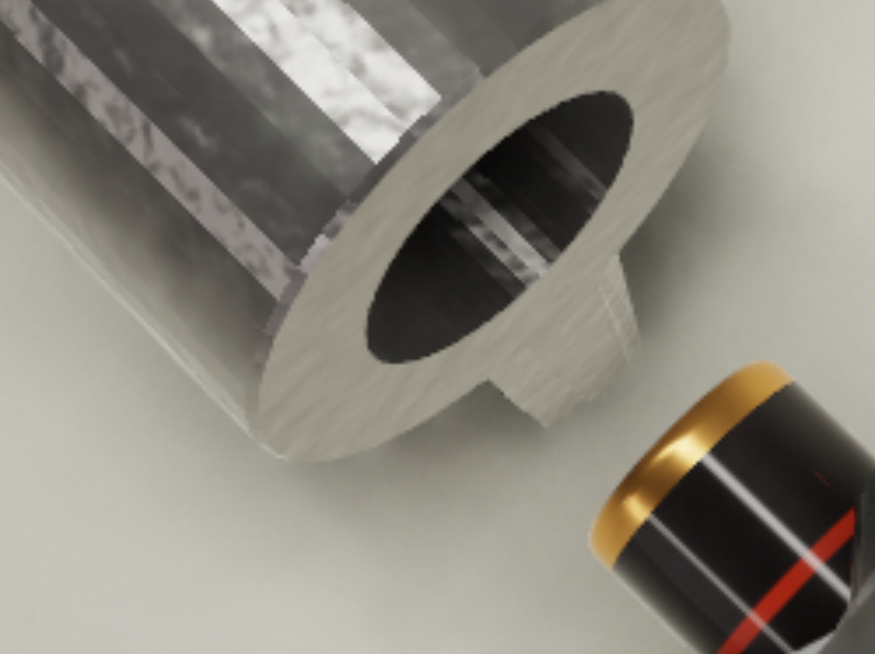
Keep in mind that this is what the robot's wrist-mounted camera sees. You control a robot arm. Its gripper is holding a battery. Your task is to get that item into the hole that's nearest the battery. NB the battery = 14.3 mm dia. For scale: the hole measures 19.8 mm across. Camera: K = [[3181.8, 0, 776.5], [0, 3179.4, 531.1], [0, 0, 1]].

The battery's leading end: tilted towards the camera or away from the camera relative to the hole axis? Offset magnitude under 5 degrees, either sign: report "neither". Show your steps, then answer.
Leading end at [673, 446]
10 mm back along its center line: [810, 579]
If it were straight, that would be at [806, 577]
The difference has a component of 5.2 px away from the camera
At about 4.0 px/mm, that's 5.2 / 4.0 = 1.3 mm
Its tail end leans asin(1.3 / 10) = 7° that way, so its leading end points towards the camera
Answer: towards

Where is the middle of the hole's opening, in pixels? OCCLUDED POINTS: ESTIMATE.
[501, 230]

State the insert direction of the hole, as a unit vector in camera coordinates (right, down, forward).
[-0.69, -0.68, 0.22]

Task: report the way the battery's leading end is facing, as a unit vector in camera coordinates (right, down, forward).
[-0.71, -0.69, 0.10]

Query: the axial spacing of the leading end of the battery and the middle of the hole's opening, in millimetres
15.9 mm

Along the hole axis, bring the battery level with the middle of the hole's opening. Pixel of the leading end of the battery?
[468, 245]
